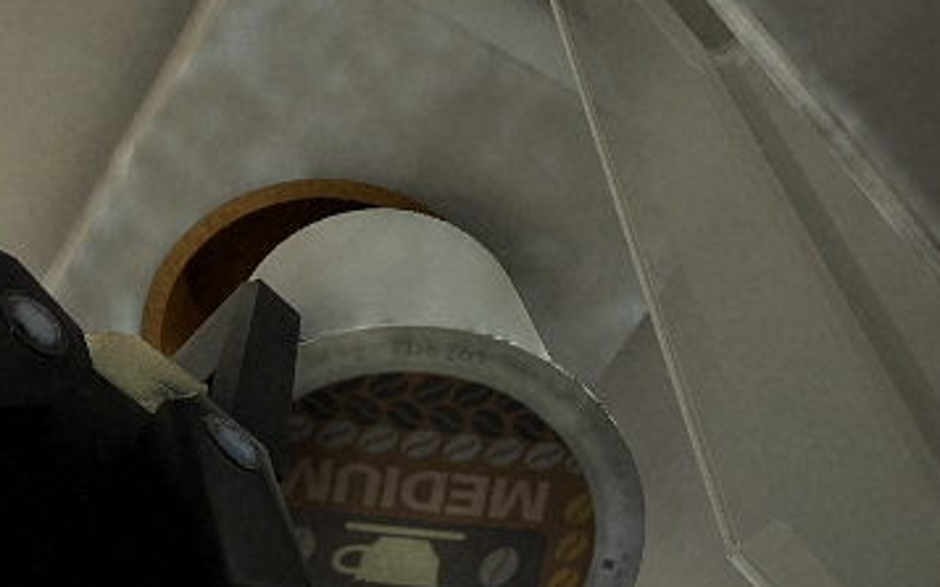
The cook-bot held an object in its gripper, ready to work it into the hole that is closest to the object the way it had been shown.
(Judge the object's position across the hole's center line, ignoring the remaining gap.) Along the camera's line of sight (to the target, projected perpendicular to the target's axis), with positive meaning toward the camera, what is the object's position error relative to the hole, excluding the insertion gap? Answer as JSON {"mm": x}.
{"mm": 6}

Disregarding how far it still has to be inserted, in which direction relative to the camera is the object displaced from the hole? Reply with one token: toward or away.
toward

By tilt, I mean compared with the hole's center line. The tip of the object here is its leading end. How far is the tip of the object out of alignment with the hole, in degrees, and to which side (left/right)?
3 degrees, left

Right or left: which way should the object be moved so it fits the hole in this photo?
left

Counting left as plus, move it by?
7 mm
